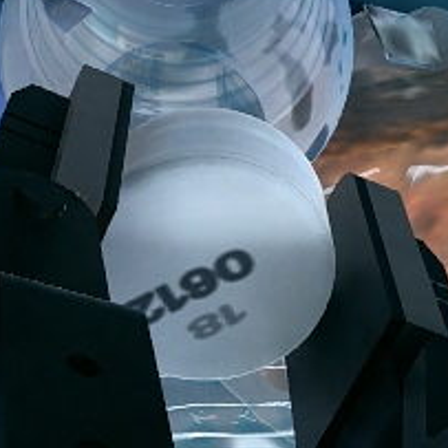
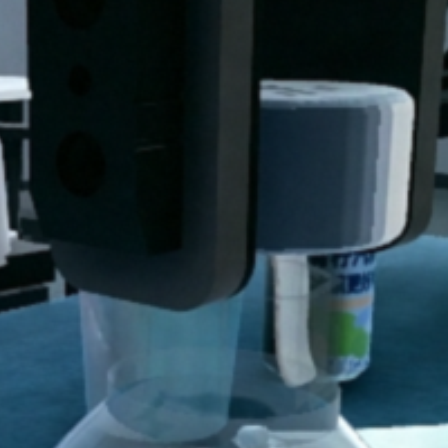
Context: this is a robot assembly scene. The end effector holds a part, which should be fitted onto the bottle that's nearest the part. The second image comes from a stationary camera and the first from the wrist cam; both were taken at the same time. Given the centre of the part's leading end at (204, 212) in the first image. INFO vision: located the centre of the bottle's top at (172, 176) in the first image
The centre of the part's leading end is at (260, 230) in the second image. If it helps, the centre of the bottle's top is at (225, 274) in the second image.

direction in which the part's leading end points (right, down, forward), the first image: [0.01, -0.41, 0.91]
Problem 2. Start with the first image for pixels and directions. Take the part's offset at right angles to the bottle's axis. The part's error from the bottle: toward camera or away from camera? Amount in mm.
Away from camera, 3.0 mm.
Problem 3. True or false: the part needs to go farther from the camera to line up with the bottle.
False
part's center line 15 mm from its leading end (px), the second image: (266, 97)
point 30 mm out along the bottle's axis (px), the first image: (170, 298)
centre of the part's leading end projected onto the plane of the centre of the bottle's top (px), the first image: (203, 196)
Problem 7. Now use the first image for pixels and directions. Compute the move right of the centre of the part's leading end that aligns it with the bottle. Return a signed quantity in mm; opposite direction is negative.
-4.0
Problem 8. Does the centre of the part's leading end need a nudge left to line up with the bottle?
yes
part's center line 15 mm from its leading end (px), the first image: (205, 272)
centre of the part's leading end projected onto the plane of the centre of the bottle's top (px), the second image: (258, 269)
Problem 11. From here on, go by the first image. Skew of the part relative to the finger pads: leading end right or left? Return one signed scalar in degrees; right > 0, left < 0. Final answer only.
0
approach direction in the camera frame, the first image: [0.00, -0.41, 0.91]
